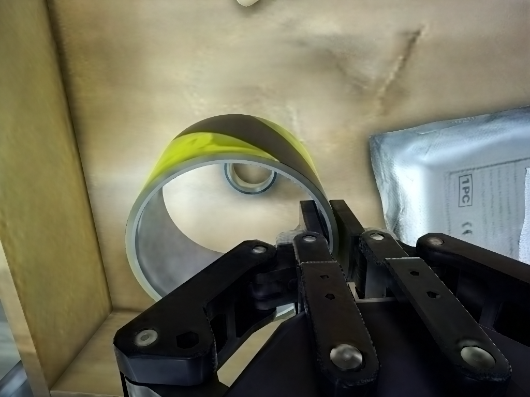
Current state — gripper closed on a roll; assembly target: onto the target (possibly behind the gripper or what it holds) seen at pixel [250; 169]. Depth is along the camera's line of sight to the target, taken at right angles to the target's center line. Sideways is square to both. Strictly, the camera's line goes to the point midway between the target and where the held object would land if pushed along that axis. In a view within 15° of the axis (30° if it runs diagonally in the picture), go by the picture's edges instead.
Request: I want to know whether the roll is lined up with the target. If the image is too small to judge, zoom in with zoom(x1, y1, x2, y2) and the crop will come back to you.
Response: zoom(100, 80, 390, 370)
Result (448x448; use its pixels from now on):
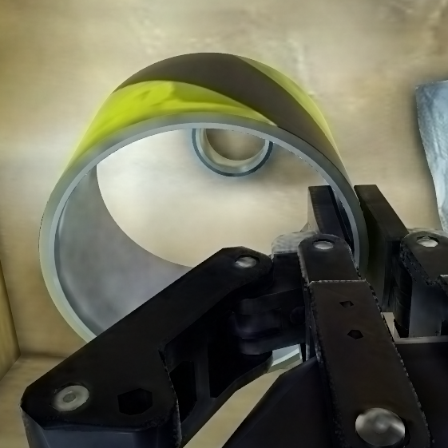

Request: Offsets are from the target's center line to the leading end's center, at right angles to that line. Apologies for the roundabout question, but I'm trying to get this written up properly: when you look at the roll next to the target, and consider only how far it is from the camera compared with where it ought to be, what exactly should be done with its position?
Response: Move it closer to the camera

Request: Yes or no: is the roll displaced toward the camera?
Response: No

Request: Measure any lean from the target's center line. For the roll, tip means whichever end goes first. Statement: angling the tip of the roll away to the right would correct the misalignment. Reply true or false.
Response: true

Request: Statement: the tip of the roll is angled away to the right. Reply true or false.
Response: false

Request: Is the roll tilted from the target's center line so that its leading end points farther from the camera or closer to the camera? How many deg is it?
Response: 2° closer

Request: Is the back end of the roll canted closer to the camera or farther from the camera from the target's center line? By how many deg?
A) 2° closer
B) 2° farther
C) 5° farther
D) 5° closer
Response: B

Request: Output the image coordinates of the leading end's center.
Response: (211,176)

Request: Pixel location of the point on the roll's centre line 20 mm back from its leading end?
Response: (210,204)

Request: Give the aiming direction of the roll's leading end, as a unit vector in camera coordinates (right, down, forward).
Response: [-0.04, -0.46, 0.89]

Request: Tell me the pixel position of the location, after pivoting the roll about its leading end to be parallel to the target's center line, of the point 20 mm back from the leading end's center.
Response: (199,197)

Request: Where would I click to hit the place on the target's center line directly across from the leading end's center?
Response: (212,171)
